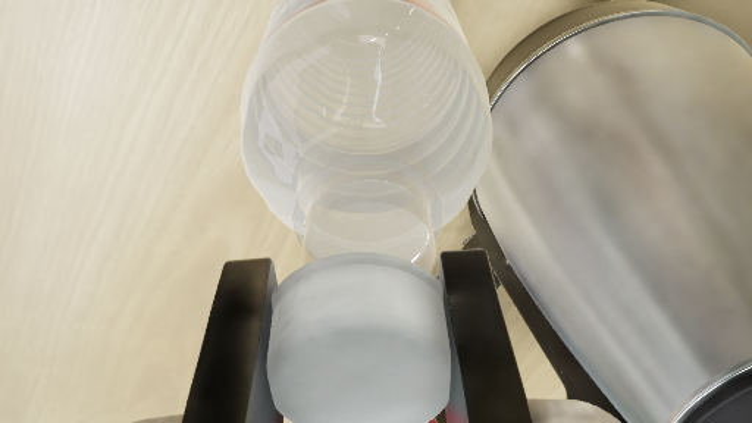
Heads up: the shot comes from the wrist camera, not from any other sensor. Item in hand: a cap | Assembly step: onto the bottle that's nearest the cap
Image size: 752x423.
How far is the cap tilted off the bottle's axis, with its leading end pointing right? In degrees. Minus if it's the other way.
0
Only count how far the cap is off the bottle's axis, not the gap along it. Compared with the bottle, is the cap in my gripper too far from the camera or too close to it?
It's too close to the camera.
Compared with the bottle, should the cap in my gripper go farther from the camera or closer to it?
It should go farther from the camera.
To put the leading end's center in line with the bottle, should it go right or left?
Right
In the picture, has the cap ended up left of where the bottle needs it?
Yes
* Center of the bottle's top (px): (368, 232)
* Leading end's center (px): (360, 322)
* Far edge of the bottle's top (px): (368, 280)
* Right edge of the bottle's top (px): (432, 231)
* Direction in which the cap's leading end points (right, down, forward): [-0.03, -0.60, 0.80]
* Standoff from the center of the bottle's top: 28 mm
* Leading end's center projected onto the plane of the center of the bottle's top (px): (360, 214)
